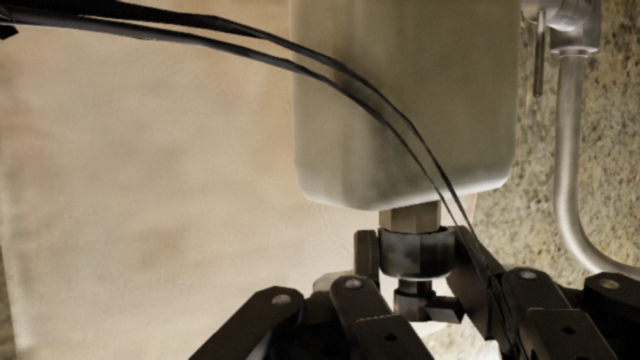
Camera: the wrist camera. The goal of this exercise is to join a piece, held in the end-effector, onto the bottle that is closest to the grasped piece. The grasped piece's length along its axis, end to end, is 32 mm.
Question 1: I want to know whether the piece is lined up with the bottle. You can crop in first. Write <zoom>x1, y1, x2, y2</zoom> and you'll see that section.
<zoom>320, 180, 500, 360</zoom>
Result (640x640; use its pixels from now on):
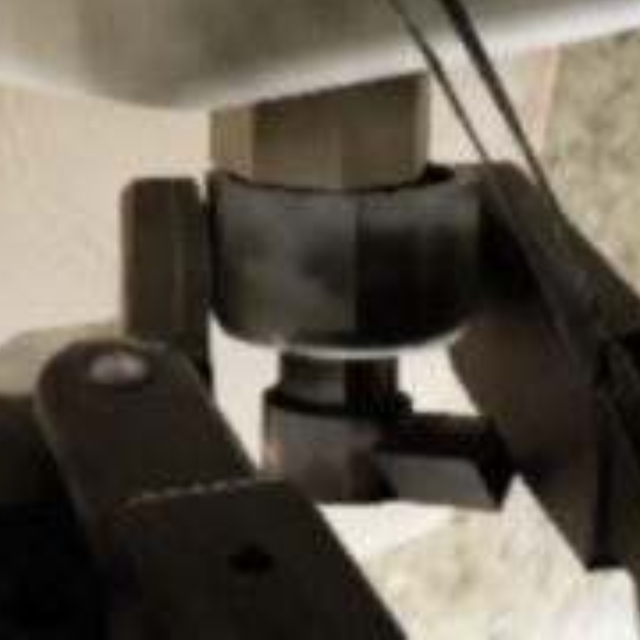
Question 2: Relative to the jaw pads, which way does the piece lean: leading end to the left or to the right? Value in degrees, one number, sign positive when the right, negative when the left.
3
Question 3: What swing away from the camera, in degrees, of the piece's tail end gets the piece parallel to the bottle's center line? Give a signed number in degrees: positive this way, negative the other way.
5
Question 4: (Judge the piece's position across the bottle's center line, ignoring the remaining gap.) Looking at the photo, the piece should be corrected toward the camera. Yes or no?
Yes
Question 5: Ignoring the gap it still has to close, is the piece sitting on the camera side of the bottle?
No
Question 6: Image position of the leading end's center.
(339, 168)
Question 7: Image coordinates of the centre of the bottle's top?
(319, 161)
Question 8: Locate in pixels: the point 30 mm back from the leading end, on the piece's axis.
(335, 478)
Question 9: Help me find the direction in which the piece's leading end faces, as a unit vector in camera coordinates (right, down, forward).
[0.00, -1.00, -0.08]
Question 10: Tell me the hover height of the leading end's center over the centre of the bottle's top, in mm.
2 mm
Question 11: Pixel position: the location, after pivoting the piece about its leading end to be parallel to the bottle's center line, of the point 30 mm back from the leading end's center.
(333, 467)
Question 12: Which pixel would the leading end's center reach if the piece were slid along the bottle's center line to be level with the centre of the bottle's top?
(340, 146)
